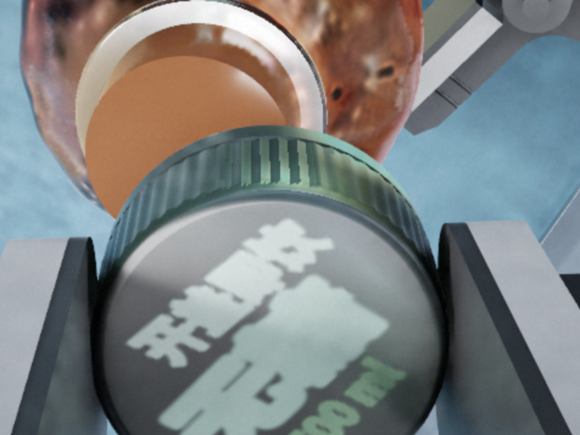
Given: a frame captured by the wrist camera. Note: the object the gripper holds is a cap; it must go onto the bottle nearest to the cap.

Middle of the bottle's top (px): (189, 156)
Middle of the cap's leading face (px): (267, 278)
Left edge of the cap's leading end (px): (104, 260)
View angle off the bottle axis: 21°
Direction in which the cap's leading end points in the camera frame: [-0.05, -0.34, 0.94]
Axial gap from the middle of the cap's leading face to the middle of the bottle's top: 35.7 mm
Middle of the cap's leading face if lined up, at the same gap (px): (159, 289)
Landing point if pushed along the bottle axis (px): (274, 147)
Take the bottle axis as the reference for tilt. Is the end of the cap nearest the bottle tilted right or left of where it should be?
left
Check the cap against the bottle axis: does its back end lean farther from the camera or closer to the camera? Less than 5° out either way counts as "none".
none
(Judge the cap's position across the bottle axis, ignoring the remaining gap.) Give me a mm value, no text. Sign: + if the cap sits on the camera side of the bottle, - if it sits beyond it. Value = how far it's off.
2.7
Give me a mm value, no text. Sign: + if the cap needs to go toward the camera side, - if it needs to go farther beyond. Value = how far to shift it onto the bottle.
-2.7
